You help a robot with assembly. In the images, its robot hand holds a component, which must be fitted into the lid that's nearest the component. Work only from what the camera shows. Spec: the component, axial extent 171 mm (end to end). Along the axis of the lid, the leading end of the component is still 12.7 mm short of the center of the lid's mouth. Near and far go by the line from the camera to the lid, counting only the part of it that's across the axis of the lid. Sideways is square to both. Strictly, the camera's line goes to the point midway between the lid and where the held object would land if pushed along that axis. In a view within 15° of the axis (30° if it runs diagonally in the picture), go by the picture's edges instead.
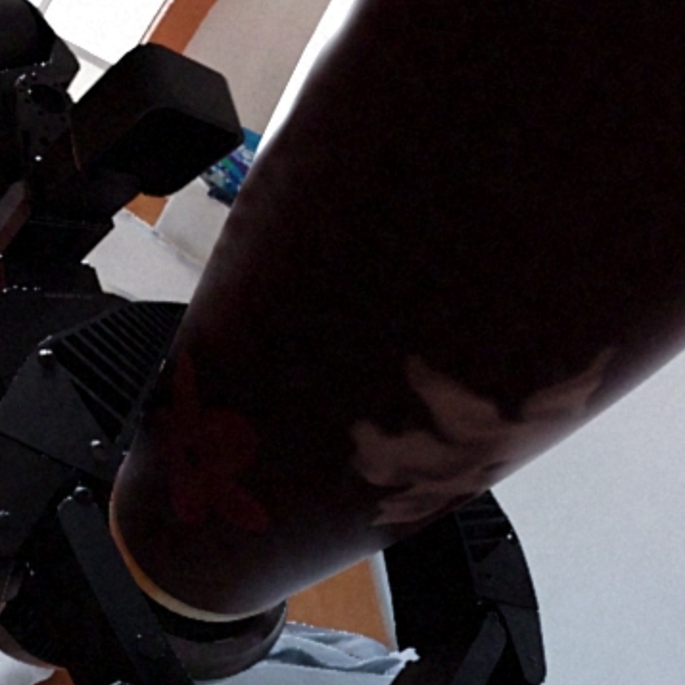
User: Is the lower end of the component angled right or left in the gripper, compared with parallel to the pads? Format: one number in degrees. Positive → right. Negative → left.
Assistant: 0

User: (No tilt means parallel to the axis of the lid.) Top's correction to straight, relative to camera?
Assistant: 13° away from the camera.

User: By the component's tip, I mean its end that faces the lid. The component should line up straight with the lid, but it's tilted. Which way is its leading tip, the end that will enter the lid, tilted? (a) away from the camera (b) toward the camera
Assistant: a

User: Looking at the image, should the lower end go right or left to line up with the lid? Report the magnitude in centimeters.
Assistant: right, 0.04 cm

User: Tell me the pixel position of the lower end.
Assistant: [206, 526]

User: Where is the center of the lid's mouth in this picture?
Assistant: [189, 546]

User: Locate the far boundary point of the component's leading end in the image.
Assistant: [257, 471]

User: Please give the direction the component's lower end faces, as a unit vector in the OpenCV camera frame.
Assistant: [-0.47, 0.66, 0.59]

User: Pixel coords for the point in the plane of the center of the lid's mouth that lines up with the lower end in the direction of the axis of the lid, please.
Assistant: [188, 546]

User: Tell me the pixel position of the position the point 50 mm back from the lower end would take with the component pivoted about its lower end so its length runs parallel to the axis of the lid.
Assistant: [294, 428]

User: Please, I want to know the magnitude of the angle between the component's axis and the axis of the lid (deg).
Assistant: 13°
